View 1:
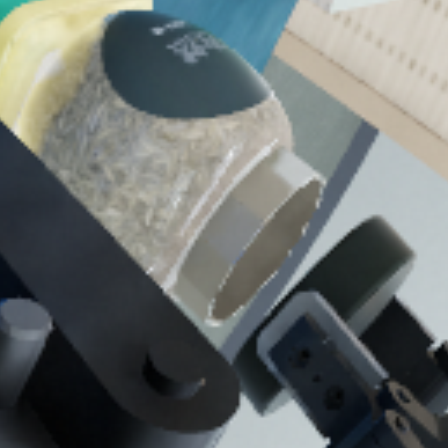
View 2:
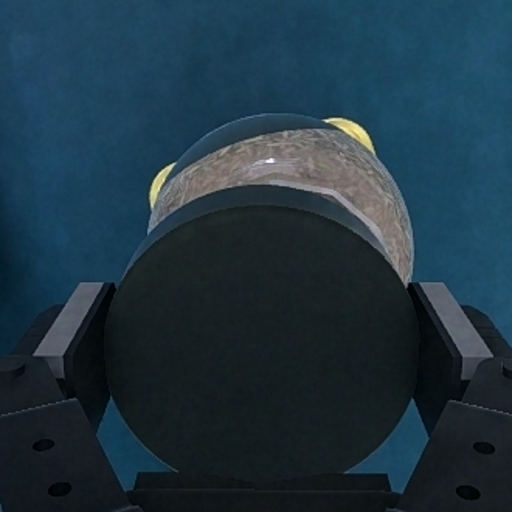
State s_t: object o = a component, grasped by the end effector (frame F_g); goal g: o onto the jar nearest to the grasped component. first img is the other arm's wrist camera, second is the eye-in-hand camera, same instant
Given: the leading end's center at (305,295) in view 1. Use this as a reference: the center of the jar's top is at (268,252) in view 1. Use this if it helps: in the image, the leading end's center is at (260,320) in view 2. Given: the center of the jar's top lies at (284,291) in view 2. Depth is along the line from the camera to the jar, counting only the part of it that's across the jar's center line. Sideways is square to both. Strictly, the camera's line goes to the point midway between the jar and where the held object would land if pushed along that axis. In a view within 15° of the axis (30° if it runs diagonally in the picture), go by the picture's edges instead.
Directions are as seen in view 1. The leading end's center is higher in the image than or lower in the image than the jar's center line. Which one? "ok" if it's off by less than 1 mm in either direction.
Lower
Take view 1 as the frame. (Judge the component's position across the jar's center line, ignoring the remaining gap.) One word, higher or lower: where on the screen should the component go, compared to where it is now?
higher
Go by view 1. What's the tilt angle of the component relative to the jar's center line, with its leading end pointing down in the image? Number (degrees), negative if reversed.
-7
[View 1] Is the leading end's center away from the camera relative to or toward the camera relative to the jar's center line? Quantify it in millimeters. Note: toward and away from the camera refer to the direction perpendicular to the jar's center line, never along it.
Toward, 5.6 mm
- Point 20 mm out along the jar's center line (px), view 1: (310,289)
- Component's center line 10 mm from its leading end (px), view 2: (260,340)
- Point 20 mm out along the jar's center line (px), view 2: (287,315)
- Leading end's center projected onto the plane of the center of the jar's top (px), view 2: (260,294)
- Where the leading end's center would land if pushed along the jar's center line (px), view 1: (260,255)
